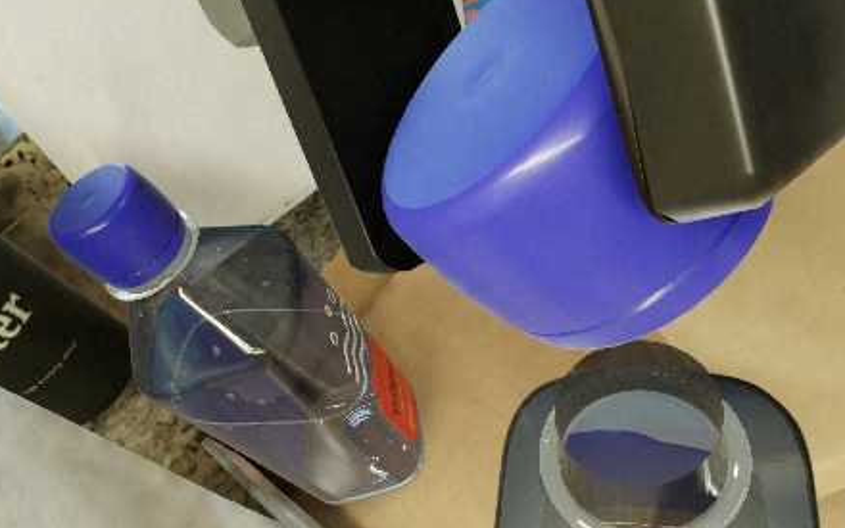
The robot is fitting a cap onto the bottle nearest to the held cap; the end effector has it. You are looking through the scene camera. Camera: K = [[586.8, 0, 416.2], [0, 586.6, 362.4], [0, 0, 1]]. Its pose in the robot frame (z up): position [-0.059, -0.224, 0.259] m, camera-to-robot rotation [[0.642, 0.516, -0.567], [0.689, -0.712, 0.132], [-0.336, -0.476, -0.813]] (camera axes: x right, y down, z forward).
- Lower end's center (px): (625, 226)
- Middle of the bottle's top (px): (634, 408)
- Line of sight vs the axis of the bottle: 24°
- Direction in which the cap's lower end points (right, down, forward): [0.72, 0.43, 0.55]
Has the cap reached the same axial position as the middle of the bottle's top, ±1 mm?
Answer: No
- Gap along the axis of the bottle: 32.0 mm
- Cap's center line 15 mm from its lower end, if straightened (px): (617, 104)
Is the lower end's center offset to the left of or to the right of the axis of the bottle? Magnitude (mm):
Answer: 0.5 mm right
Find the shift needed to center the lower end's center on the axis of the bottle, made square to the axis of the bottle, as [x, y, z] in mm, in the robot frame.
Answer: [3.4, -4.8, 0.0]
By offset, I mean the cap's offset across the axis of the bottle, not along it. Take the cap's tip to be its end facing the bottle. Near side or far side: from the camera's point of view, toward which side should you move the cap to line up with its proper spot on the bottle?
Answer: Near side
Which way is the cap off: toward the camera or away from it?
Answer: Away from the camera, 5.9 mm.
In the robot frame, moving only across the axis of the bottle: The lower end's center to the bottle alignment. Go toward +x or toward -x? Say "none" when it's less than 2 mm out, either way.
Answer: +x
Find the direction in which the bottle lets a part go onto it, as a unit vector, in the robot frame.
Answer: [0.00, 0.00, -1.00]
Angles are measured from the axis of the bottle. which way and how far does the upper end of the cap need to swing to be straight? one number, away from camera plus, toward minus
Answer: -3°
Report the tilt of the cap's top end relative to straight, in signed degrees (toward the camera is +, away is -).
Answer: -3°
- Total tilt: 27°
